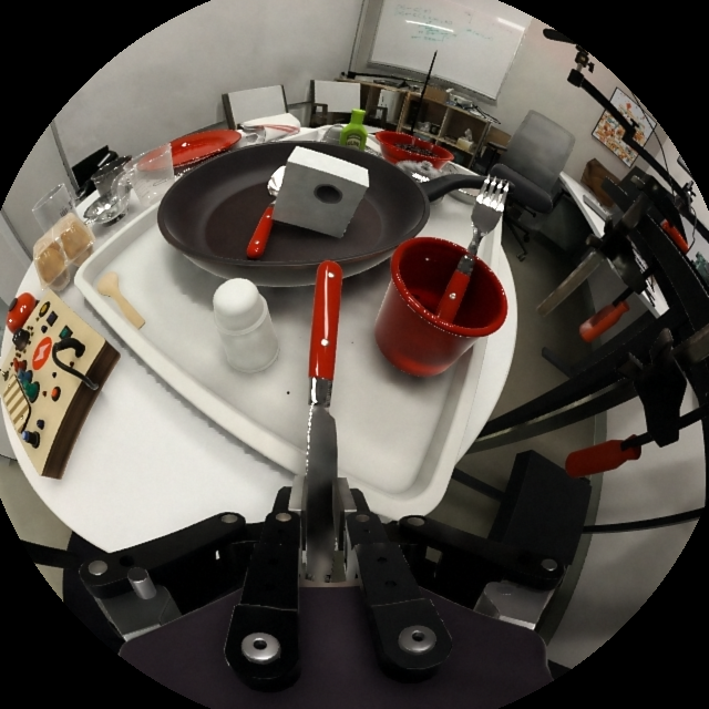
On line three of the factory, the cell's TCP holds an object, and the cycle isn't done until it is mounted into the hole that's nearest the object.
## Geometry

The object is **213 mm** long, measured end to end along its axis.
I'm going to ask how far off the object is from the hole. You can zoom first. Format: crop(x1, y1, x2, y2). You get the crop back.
crop(230, 160, 440, 370)
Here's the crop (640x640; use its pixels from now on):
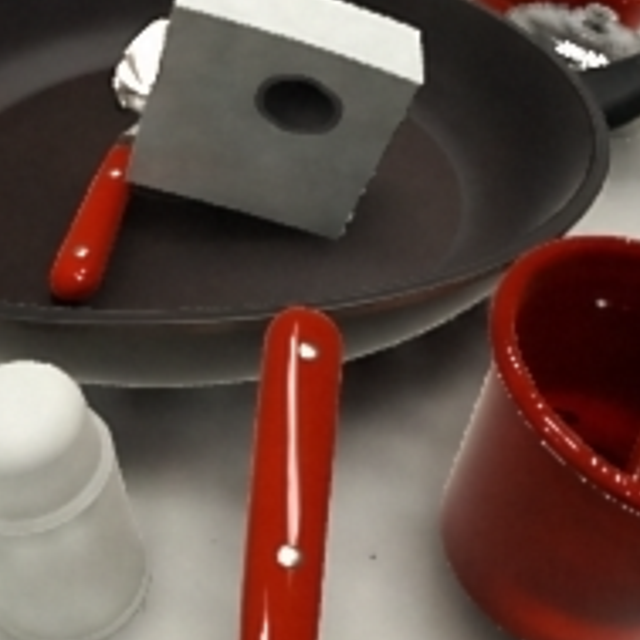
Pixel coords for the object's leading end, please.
(307, 314)
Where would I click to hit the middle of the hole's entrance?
(298, 105)
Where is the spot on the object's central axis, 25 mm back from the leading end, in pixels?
(299, 395)
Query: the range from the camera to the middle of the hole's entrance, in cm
27.7 cm
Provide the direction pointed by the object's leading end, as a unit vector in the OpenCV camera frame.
[0.01, -0.90, 0.44]
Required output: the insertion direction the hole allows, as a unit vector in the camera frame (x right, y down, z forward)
[0.01, -0.88, 0.47]
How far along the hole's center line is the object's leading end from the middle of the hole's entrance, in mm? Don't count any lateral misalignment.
Hard to tell at this size: probably 98 to 126 mm. A closer look would settle it.
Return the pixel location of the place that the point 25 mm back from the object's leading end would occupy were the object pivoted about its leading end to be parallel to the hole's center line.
(299, 392)
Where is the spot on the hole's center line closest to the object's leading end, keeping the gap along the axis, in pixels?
(262, 310)
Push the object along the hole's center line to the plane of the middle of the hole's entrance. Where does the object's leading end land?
(330, 108)
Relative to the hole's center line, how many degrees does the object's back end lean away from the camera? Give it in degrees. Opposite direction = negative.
2
